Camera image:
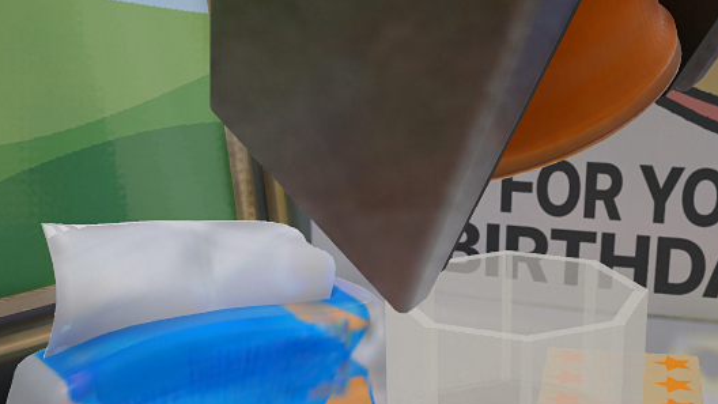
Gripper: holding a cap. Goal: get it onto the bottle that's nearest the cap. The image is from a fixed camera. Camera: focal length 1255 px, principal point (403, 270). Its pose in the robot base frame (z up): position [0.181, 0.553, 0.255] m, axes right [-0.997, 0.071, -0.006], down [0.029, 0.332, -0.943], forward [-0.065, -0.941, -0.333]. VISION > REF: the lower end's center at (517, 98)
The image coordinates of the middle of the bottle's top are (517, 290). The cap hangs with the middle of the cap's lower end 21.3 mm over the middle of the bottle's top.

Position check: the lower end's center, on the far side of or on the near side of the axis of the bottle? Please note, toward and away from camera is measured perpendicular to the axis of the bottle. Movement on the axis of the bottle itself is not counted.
Near side
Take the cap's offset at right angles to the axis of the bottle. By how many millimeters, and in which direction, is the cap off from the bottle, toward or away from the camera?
1.0 mm toward the camera
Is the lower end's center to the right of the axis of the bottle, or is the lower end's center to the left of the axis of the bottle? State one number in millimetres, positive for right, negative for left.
-0.4
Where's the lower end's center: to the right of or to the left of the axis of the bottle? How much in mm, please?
0.4 mm left
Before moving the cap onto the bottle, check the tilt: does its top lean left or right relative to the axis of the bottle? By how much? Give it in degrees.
18 degrees left
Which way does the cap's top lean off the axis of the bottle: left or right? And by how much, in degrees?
18 degrees left
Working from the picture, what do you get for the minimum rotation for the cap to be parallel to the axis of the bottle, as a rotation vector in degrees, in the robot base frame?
[11, -20, 0]
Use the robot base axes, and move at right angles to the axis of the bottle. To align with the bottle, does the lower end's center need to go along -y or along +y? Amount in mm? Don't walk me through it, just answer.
0.9 mm -y
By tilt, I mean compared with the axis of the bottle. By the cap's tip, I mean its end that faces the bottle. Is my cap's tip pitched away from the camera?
Yes.
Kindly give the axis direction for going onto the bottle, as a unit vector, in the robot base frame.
[0.00, 0.00, -1.00]
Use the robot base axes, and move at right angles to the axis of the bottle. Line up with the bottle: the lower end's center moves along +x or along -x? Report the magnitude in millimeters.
0.6 mm -x
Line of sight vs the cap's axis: 65 degrees
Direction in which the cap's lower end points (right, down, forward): [0.34, 0.80, 0.50]
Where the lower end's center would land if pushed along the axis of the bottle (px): (512, 293)
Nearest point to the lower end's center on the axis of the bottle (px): (522, 96)
